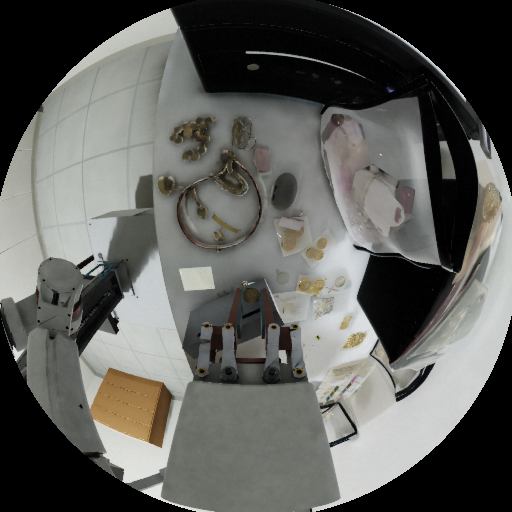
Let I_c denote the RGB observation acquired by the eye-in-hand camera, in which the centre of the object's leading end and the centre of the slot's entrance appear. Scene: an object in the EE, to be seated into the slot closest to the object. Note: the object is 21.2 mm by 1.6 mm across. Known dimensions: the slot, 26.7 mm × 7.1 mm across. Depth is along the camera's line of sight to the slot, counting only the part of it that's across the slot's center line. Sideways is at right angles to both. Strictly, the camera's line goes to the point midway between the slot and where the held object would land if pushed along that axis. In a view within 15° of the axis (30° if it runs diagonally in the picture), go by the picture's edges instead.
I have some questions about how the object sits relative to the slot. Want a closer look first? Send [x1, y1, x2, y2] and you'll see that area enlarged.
[220, 260, 320, 360]
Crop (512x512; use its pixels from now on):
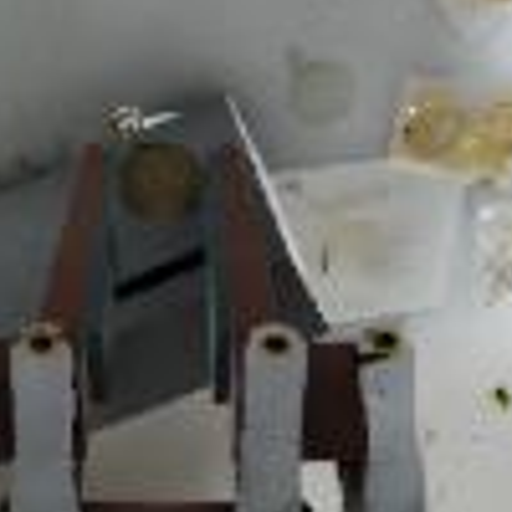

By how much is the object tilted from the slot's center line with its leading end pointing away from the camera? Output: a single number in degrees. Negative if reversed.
-7
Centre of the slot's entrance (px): [160, 274]
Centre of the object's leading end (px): [180, 221]
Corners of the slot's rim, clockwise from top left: [110, 286], [207, 243], [212, 261], [113, 305]
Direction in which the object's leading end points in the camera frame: [0.42, 0.87, 0.26]
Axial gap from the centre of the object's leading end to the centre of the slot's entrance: 12.3 mm
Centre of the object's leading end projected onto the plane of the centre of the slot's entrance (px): [202, 256]
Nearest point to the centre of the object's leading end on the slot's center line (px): [138, 240]
